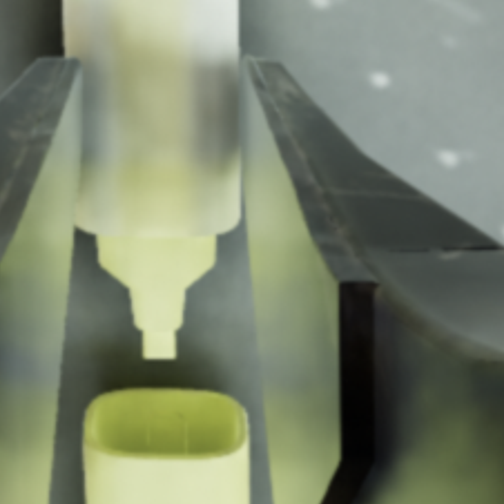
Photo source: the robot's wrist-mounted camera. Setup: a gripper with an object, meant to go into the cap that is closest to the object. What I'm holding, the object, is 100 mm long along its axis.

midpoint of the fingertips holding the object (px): (152, 49)
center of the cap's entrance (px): (165, 422)
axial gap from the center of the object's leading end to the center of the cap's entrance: 9 mm
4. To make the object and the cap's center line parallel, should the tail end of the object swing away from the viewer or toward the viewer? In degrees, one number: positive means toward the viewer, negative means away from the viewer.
-1
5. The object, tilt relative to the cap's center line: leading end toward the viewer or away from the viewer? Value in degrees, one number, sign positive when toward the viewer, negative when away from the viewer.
-1
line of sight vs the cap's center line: 54 deg
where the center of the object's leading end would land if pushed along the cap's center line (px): (161, 415)
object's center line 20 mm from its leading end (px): (156, 229)
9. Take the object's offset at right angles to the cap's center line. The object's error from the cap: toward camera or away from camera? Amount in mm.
Away from camera, 2 mm.
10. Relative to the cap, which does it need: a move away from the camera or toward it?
toward
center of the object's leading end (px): (159, 356)
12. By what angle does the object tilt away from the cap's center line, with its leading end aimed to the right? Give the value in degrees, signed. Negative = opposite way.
-1
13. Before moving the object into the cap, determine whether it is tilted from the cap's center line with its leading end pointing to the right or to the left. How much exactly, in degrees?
1 deg left
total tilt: 1 deg
